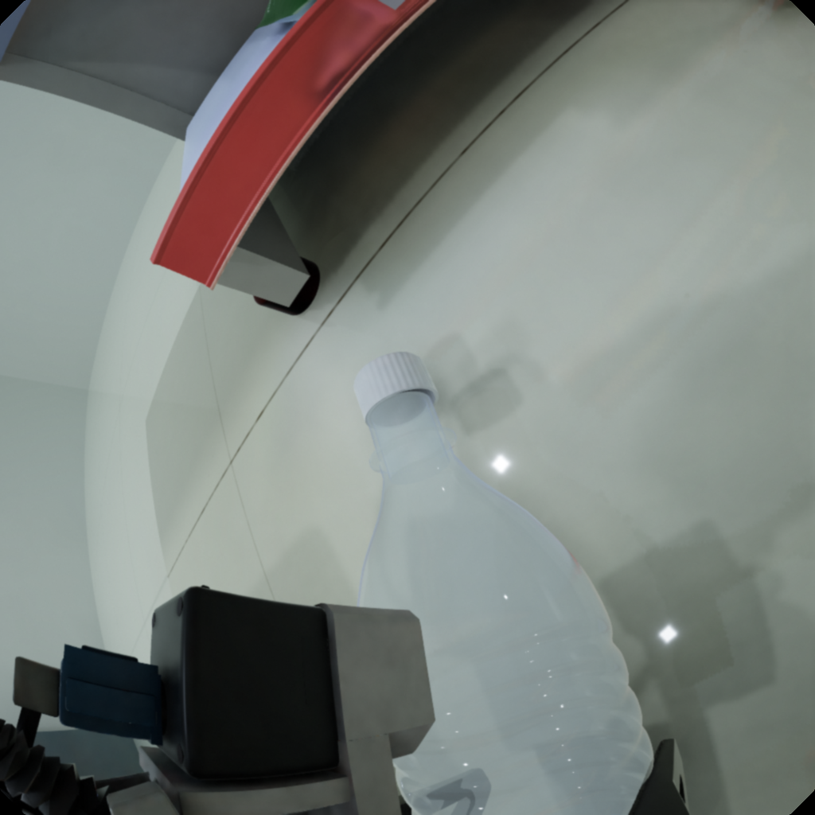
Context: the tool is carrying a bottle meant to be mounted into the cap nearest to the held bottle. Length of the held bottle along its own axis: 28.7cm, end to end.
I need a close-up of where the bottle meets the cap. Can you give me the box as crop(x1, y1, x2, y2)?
crop(210, 360, 520, 670)
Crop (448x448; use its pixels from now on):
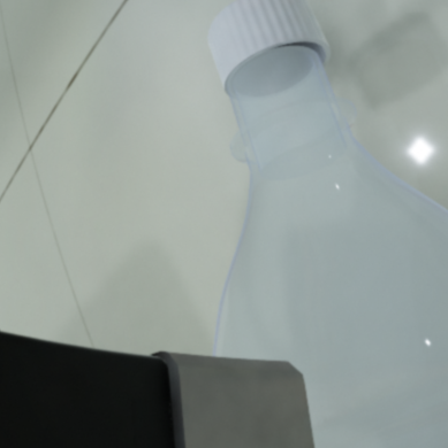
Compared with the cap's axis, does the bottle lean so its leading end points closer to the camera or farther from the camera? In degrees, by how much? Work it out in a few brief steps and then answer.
If it were straight, the bottle would be seen about 65° from end-on
It's seen about 62° from end-on
Its back end leans 65 - 62 = 3° closer to the camera, so its leading end points farther from the camera
Answer: Farther, 3°
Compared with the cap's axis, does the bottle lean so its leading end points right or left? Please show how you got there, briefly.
Leading end at (273, 74)
50 mm back along its center line: (338, 258)
If it were straight, that would be at (348, 256)
The difference has a component of 9.3 px left
At about 4.41 px/mm, that's 9.3 / 4.41 = 2.1 mm
Its back end leans asin(2.1 / 50) = 2° that way, so its leading end points right
Answer: Right
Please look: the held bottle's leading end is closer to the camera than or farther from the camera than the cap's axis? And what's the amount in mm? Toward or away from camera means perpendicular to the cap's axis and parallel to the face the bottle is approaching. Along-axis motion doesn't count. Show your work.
Leading end at (273, 74), cap at (278, 71)
Gap along the axis ≈ 1.9 mm
Pushed straight in, it lands at (271, 68)
Its miss has a component of 5.9 px closer to the camera
Scale that way ≈ 1.66 px/mm
Offset = 5.9 / 1.66 = 3.6 mm
Answer: Closer, 3.6 mm
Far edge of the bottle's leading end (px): (281, 94)
